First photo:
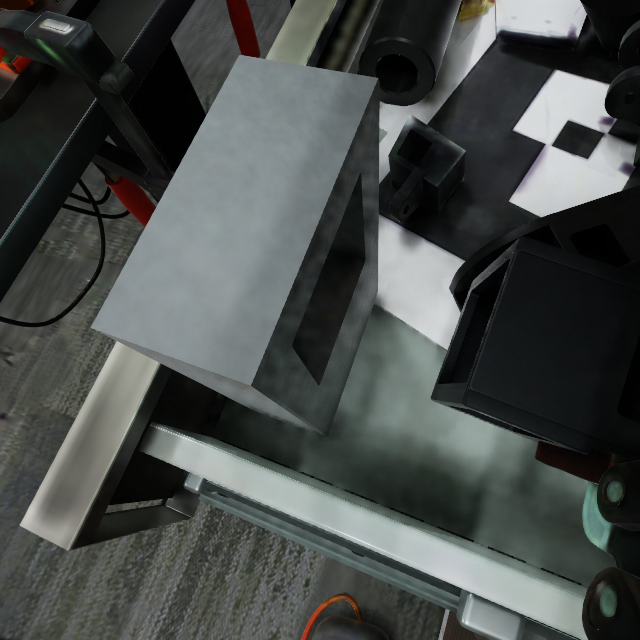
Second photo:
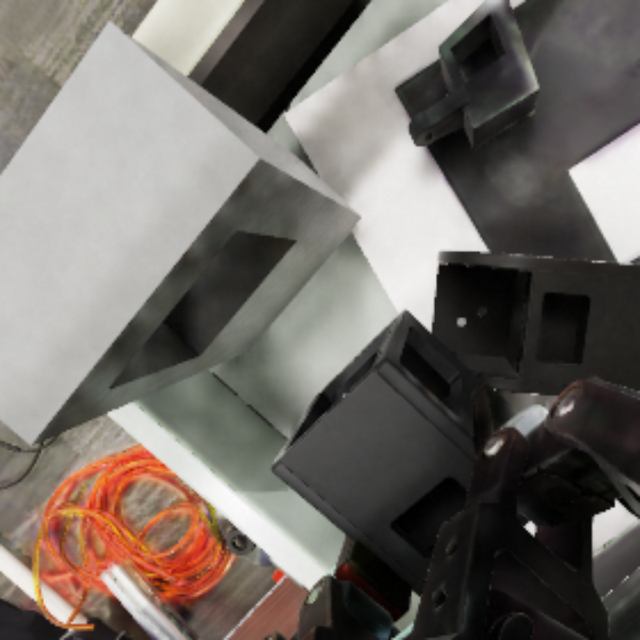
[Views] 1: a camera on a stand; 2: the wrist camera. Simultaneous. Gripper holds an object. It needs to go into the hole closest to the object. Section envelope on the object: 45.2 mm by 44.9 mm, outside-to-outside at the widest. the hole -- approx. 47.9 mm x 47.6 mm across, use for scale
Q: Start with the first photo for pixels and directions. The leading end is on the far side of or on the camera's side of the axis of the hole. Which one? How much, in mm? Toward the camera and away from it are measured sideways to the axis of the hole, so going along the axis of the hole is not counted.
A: far side, 12 mm

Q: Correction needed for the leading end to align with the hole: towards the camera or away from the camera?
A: towards

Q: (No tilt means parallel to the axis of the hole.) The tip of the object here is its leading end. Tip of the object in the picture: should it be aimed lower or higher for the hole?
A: lower

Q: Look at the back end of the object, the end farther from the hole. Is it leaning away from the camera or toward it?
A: Away

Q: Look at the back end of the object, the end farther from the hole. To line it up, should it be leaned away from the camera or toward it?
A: Toward it

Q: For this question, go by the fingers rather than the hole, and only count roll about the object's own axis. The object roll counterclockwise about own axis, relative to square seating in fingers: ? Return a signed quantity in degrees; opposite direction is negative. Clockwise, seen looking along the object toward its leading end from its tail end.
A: 1

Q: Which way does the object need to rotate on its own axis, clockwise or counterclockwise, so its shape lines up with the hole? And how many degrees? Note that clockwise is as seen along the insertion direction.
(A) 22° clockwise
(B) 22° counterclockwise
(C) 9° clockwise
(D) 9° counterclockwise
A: C
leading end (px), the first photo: (468, 329)
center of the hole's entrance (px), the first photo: (337, 292)
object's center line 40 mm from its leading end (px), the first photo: (606, 380)
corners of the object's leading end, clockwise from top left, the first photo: (472, 279), (522, 233), (461, 404), (428, 399)
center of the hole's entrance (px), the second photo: (215, 305)
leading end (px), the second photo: (342, 381)
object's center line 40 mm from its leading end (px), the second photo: (442, 471)
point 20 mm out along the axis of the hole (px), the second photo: (272, 356)
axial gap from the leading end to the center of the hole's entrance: 38 mm
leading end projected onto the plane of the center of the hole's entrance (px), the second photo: (241, 290)
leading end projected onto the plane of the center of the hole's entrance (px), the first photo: (345, 293)
